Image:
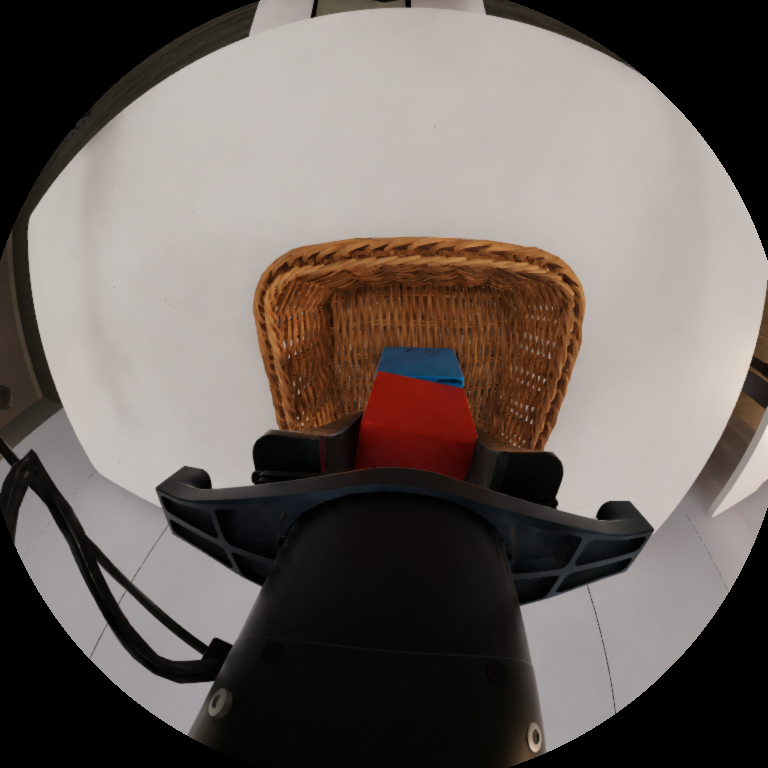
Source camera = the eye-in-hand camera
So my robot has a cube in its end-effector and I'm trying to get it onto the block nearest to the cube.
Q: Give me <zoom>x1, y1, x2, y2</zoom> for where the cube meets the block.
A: <zoom>350, 350, 530, 530</zoom>
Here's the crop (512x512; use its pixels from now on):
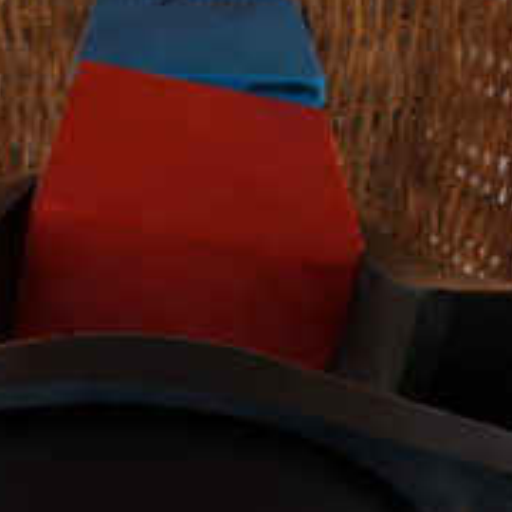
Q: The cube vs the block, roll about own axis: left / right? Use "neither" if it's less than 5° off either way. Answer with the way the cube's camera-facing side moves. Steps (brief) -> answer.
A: Across its leading end, its midline runs from [60, 164] to [290, 209]
Matched to the block, that would run from [59, 182] to [294, 191]
So it's rolled about 11° right
Answer: Right
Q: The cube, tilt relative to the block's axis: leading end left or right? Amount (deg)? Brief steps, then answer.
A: Leading end at [176, 188]
30 mm back along its center line: [171, 282]
If it were straight, that would be at [173, 281]
The difference has a component of 1.4 px left
At about 5.74 px/mm, that's 1.4 / 5.74 = 0.2 mm
Its rear end leans asin(0.2 / 30) = 0° that way
Answer: 0°
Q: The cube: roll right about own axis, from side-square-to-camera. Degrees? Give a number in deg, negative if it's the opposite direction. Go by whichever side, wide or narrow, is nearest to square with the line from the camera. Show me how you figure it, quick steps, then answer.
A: Across its leading end, its midline runs from [60, 164] to [290, 209]
Square to the camera, that would run from [58, 182] to [294, 192]
So it's rolled about 10° right
Answer: 10
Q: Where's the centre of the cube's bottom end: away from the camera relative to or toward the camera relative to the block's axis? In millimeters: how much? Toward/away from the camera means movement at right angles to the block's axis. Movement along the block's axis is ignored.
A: 0.2 mm toward
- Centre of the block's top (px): [193, 185]
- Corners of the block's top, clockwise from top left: [68, 70], [327, 78], [298, 281], [76, 273]
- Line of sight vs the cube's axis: 33°
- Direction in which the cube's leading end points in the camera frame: [0.11, -0.45, 0.89]
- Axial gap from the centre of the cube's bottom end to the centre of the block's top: 1.5 mm
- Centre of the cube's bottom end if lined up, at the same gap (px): [193, 188]
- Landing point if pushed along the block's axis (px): [176, 184]
